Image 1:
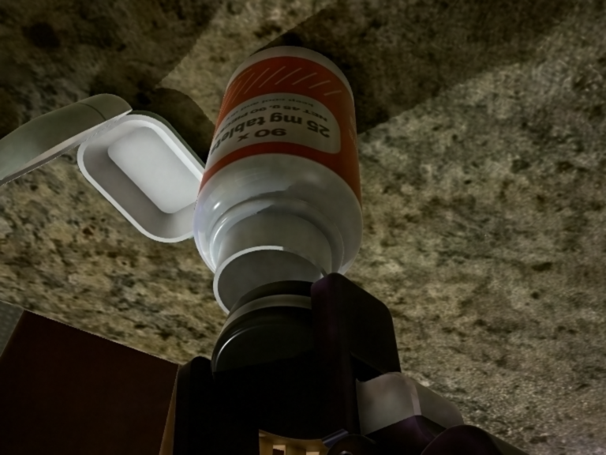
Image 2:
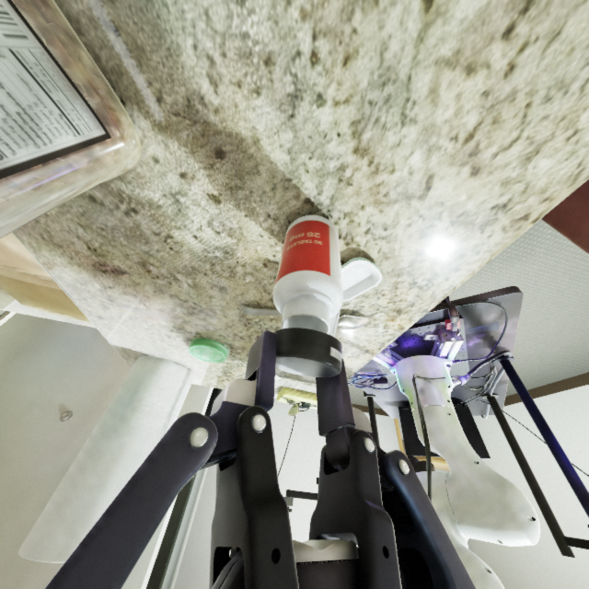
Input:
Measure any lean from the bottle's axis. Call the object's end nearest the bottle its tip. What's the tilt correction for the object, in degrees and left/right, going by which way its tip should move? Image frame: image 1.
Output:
8° left
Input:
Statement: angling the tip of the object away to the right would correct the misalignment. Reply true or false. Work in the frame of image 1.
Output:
false
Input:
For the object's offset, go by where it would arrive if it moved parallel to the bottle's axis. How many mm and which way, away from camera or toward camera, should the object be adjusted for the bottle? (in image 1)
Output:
2.8 mm toward the camera.
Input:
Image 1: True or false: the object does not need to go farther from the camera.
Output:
True
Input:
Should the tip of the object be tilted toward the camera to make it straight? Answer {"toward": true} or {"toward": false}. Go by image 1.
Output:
{"toward": true}
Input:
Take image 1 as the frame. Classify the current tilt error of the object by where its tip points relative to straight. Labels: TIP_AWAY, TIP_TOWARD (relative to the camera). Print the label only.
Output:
TIP_AWAY
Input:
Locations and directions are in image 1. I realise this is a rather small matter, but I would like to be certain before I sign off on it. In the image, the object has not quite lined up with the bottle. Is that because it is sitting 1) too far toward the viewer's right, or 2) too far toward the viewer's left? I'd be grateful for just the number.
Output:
1
